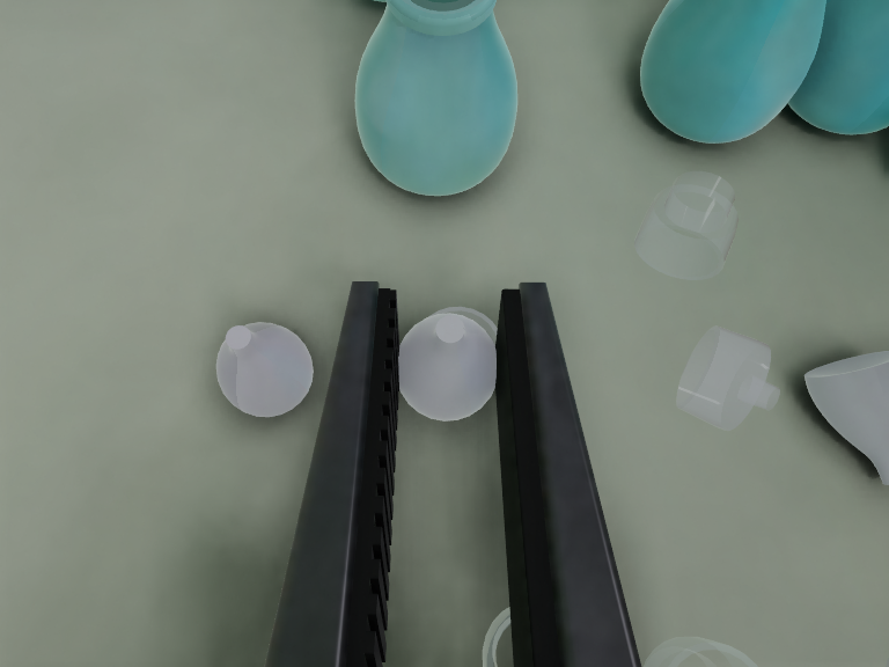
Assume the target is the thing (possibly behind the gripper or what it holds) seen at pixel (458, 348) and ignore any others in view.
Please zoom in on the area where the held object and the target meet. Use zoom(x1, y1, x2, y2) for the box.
zoom(290, 240, 570, 520)
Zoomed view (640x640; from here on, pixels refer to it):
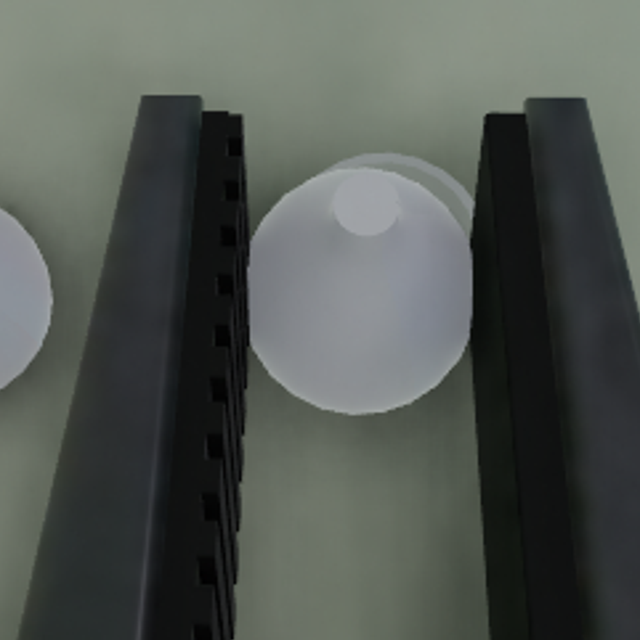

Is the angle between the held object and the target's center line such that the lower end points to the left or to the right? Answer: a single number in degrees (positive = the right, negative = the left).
1

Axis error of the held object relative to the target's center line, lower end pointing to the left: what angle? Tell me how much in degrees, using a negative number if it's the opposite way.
-1

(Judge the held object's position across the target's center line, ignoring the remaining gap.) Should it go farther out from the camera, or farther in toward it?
Farther out from the camera, 7 mm.

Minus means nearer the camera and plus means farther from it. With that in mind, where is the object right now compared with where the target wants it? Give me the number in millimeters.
-7 mm
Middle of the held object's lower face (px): (358, 302)
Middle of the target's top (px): (385, 249)
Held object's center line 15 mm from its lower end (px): (363, 250)
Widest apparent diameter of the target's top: 212 px
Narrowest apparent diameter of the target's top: 200 px
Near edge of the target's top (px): (367, 351)
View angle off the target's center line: 17 degrees
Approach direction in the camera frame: [-0.04, 0.32, 0.95]
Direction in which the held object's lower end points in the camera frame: [-0.02, 0.32, 0.95]
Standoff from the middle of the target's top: 7 mm
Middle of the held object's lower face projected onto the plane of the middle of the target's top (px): (355, 322)
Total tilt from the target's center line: 1 degree
